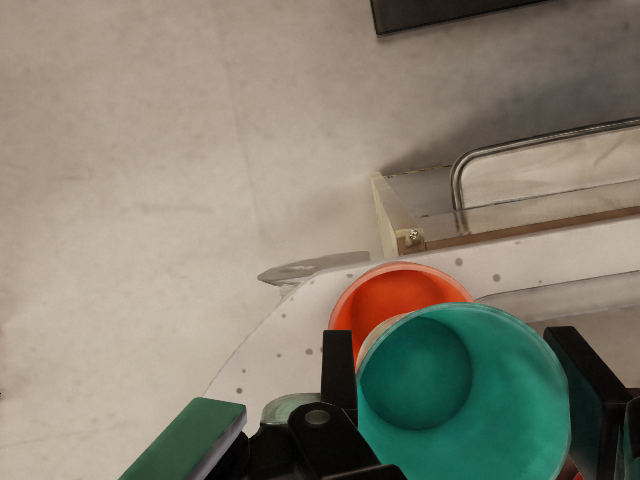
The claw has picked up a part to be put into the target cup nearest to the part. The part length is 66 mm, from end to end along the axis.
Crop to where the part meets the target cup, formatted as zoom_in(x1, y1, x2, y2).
zoom_in(190, 130, 540, 480)
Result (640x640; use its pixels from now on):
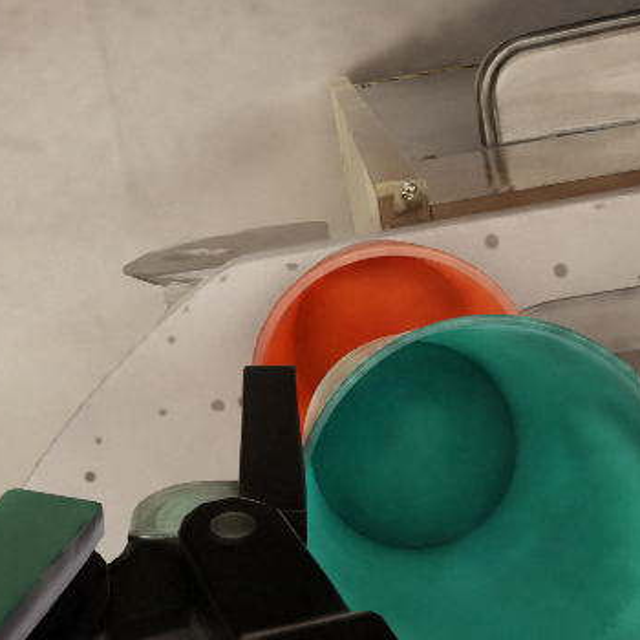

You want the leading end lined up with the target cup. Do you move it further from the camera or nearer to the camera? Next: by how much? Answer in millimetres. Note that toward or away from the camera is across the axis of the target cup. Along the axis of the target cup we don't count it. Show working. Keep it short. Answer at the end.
Leading end at [410, 442], target cup at [394, 386]
Gap along the axis ≈ 41.0 mm
Pushed straight in, it lands at [393, 373]
Its miss has a component of 13.1 px nearer to the camera
Scale that way ≈ 4.79 px/mm
Offset = 13.1 / 4.79 = 2.7 mm
Answer: Further, 2.7 mm

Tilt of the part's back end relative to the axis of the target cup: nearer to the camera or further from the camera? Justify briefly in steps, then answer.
Leading end at [410, 442]
50 mm back along its center line: [469, 495]
If it were straight, that would be at [444, 573]
The difference has a component of 66.6 px nearer to the camera
At about 7.3 px/mm, that's 66.6 / 7.3 = 9.1 mm
Its back end leans asin(9.1 / 50) = 10° that way, so its leading end points further from the camera
Answer: Nearer

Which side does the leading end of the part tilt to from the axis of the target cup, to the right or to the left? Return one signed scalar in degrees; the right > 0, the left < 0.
-7

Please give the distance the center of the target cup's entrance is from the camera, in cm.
25.9 cm

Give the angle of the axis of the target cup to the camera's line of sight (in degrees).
18°

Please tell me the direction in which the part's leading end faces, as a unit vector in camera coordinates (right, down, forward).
[-0.02, 0.05, 1.00]

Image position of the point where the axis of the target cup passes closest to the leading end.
[412, 458]
